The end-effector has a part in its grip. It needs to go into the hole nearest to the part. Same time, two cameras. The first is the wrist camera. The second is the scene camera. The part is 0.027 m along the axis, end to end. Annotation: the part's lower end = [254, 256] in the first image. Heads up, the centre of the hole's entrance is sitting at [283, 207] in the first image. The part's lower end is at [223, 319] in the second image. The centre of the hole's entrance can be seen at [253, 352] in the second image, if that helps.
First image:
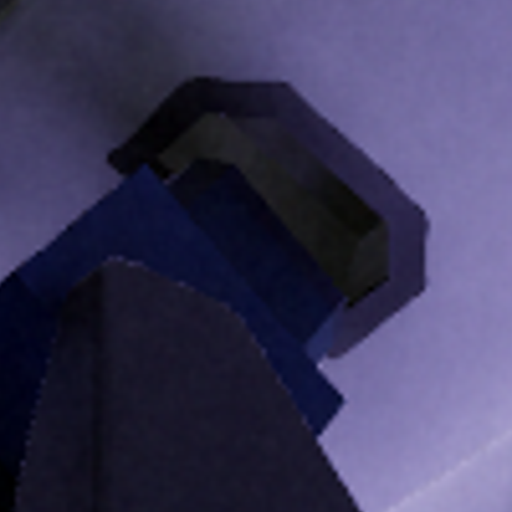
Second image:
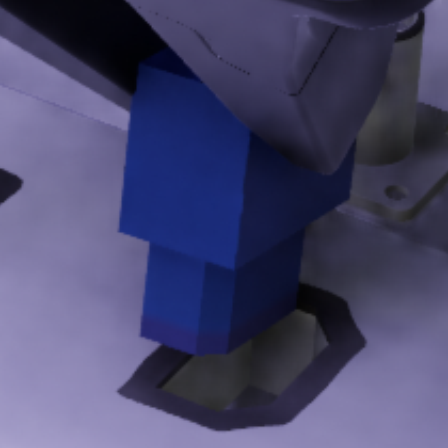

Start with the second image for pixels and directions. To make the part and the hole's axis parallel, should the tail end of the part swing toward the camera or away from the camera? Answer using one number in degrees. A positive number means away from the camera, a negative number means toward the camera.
-12
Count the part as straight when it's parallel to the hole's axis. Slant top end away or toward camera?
toward
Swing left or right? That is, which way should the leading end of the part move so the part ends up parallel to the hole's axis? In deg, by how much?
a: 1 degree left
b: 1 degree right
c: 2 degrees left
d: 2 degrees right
d
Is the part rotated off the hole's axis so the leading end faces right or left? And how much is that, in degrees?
Left, 2 degrees
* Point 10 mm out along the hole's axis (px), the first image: [250, 285]
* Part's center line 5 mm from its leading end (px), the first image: [224, 288]
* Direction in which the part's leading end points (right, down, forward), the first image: [0.47, -0.31, 0.83]
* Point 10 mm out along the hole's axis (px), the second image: [260, 263]
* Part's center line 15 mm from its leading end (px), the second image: [239, 167]
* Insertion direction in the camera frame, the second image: [-0.05, 0.77, 0.63]
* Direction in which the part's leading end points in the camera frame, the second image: [-0.09, 0.89, 0.45]
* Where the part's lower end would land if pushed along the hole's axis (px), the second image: [221, 345]
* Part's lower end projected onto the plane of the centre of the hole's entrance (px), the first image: [263, 235]
